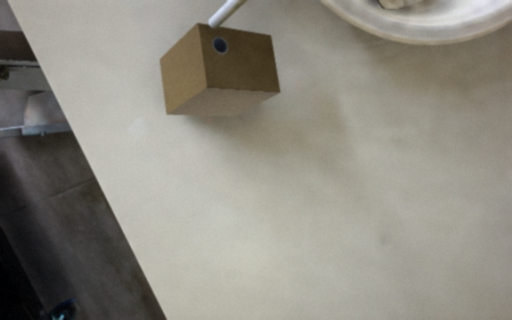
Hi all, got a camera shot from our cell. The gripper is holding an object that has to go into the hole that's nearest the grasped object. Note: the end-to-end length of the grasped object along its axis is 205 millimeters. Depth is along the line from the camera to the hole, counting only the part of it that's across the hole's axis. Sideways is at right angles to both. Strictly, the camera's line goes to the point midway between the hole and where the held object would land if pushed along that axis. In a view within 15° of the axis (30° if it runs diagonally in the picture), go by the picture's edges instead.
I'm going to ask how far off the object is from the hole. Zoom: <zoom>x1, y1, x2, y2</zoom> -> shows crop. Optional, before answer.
<zoom>160, 0, 260, 100</zoom>
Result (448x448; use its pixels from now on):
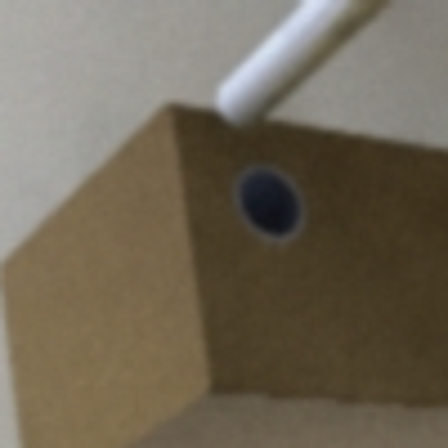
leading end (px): [239, 105]
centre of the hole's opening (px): [270, 203]
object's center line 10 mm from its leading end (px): [294, 54]
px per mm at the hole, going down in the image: 11.3
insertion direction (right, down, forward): [-0.58, 0.20, 0.79]
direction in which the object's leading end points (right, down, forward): [-0.54, 0.16, 0.83]
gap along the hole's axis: 5 mm
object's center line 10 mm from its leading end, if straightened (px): [299, 51]
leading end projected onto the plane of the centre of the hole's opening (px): [212, 129]
